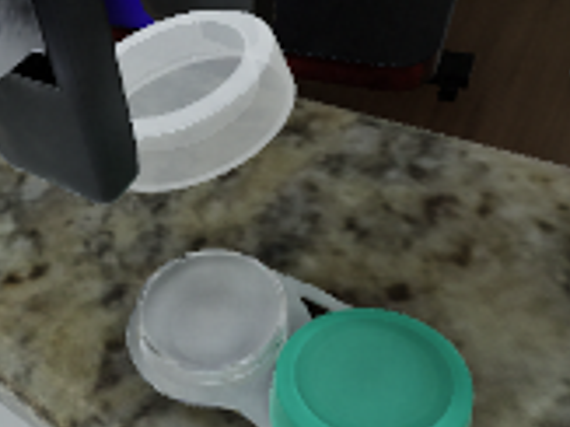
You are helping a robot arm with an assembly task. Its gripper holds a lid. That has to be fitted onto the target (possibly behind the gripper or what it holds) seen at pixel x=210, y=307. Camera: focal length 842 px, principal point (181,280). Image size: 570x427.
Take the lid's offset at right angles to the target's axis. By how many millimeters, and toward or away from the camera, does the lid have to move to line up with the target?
7.0 mm toward the camera.

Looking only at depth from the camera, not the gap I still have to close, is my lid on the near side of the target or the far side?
It's on the far side.

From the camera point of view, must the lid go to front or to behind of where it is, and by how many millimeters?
To front, 7.0 mm

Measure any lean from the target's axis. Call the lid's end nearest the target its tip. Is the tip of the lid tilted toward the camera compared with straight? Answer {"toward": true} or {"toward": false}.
{"toward": true}

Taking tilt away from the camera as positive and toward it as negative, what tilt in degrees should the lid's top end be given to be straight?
-6°

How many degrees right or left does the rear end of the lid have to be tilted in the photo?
13° right.

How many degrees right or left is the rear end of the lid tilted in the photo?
13° left.

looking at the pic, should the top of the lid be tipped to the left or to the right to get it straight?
right
